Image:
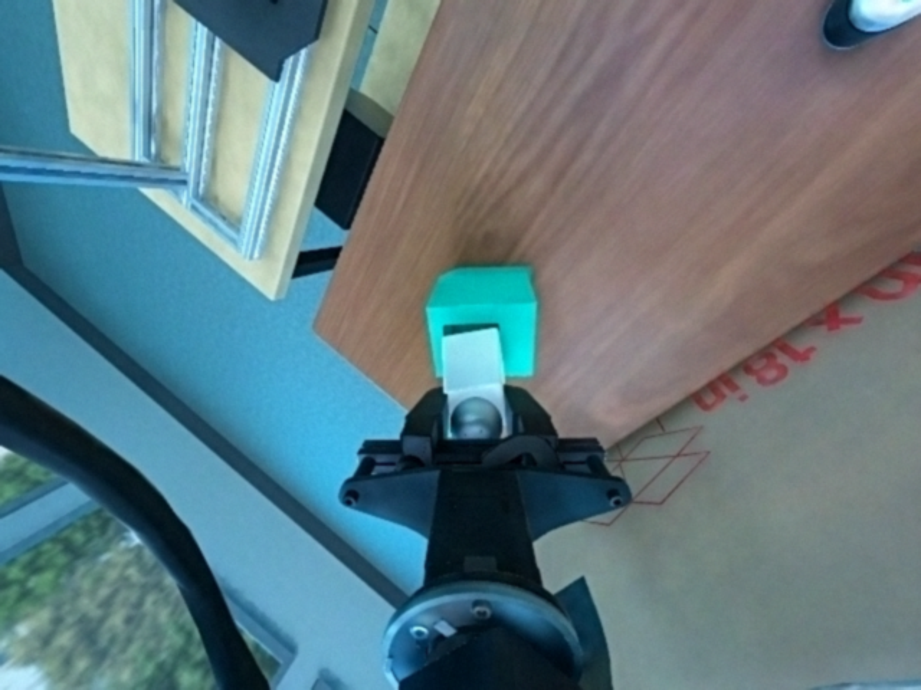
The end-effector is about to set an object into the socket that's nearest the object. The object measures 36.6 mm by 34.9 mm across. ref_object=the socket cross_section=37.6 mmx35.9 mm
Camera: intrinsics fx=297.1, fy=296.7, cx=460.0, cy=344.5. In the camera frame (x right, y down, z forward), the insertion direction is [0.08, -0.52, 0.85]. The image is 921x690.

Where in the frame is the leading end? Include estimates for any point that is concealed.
(473, 354)
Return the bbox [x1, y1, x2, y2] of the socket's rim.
[442, 322, 500, 368]
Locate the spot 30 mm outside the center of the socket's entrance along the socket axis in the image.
(469, 373)
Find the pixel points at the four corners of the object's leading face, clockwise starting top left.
(441, 336), (497, 326), (504, 370), (452, 379)
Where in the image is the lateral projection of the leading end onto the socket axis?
(471, 352)
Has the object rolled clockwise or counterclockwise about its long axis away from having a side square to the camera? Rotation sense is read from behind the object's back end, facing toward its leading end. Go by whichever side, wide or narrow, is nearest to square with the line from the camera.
counterclockwise
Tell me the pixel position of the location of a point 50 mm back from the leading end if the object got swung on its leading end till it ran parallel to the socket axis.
(469, 406)
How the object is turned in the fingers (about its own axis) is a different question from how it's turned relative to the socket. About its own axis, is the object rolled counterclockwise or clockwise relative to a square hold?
counterclockwise
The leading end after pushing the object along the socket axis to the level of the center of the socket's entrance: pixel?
(474, 349)
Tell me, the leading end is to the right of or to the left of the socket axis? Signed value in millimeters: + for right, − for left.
+1
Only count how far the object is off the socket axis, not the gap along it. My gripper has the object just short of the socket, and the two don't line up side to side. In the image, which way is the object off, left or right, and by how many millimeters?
Right, 1 mm
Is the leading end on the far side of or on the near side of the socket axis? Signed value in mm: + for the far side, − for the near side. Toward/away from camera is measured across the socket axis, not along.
+1
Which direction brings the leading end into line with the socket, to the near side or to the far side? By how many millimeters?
near side, 1 mm
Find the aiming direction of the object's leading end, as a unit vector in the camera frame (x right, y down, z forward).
[0.01, -0.49, 0.87]
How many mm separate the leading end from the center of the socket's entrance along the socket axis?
6 mm
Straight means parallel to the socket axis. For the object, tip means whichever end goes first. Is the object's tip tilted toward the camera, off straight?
No.
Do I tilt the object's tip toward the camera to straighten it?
Yes.
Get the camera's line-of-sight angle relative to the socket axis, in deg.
32°
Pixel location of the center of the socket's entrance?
(472, 347)
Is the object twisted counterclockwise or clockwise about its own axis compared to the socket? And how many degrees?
counterclockwise, 7°
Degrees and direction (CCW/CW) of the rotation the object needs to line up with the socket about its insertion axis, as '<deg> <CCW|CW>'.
7 CW
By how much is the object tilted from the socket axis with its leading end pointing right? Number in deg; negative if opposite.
-4
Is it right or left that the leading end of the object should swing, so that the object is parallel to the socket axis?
right
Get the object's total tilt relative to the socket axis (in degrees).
5°
